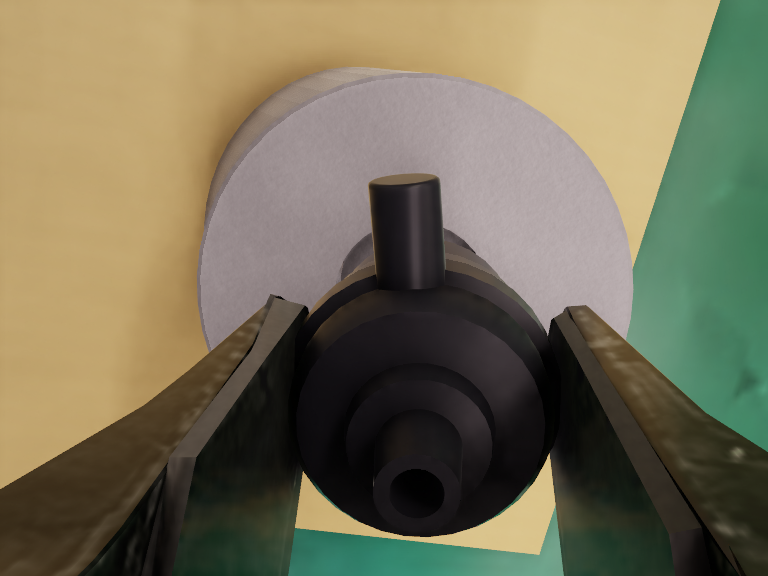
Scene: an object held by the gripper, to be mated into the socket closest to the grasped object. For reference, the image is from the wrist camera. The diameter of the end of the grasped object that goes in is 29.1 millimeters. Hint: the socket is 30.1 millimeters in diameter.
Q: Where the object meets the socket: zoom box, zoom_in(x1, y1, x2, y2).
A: zoom_in(240, 120, 680, 560)
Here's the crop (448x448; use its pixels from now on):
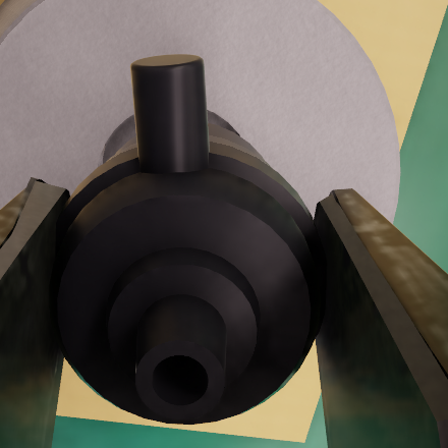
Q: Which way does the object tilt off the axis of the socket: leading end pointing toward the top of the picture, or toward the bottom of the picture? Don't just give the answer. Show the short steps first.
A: Leading end at [187, 209]
50 mm back along its center line: [179, 378]
If it were straight, that would be at [182, 350]
The difference has a component of 28.8 px toward the bottom of the picture
At about 9.18 px/mm, that's 28.8 / 9.18 = 3.1 mm
Its back end leans asin(3.1 / 50) = 4° that way, so its leading end points toward the top of the picture
Answer: Up
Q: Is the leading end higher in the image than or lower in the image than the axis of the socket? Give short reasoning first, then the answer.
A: Leading end at [187, 209], socket at [175, 180]
Gap along the axis ≈ 31.9 mm
Pushed straight in, it lands at [189, 162]
Its miss has a component of 18.4 px toward the top of the picture
Scale that way ≈ 5.09 px/mm
Offset = 18.4 / 5.09 = 3.6 mm
Answer: Higher
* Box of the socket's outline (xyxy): [96, 103, 254, 255]
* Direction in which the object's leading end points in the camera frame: [0.06, -0.30, 0.95]
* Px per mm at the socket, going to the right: 5.2
